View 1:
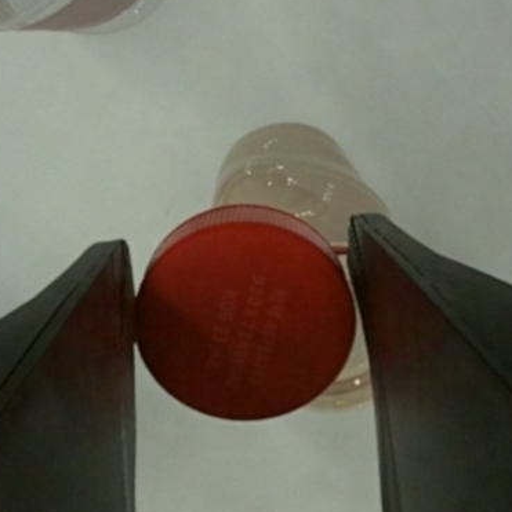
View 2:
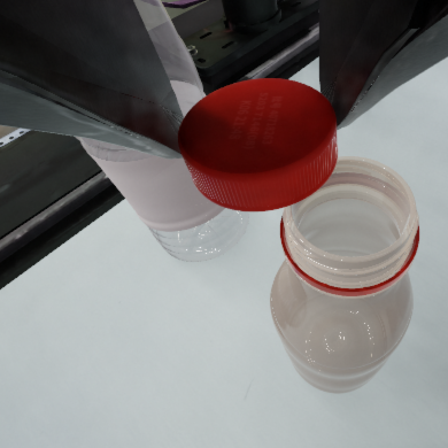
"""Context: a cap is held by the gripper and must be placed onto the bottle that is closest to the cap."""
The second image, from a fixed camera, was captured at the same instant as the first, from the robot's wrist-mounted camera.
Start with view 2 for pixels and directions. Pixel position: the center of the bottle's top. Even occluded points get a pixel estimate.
(350, 202)

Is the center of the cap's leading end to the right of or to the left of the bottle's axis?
left

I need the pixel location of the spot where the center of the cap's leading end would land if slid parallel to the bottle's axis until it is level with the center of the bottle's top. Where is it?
(268, 169)

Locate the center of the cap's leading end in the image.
(264, 154)

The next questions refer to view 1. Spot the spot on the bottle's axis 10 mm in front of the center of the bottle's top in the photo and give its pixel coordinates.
(347, 382)

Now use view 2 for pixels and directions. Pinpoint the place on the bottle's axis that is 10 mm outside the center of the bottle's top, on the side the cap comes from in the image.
(351, 178)

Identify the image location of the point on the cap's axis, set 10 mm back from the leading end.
(258, 124)

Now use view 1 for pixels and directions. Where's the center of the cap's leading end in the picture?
(244, 305)

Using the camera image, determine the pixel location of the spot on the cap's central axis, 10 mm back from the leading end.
(244, 329)

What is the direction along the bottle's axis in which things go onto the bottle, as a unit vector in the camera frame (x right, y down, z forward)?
[-0.07, -0.38, 0.92]

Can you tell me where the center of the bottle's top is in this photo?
(340, 355)

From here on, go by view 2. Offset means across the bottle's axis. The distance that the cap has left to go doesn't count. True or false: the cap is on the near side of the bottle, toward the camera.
False

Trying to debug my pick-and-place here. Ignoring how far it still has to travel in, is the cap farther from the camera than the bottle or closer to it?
Farther

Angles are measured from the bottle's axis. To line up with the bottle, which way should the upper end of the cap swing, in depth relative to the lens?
Toward the lens

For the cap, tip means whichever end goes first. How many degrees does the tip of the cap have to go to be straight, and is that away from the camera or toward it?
4°, away from the camera

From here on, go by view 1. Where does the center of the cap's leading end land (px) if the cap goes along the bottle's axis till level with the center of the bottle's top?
(244, 290)
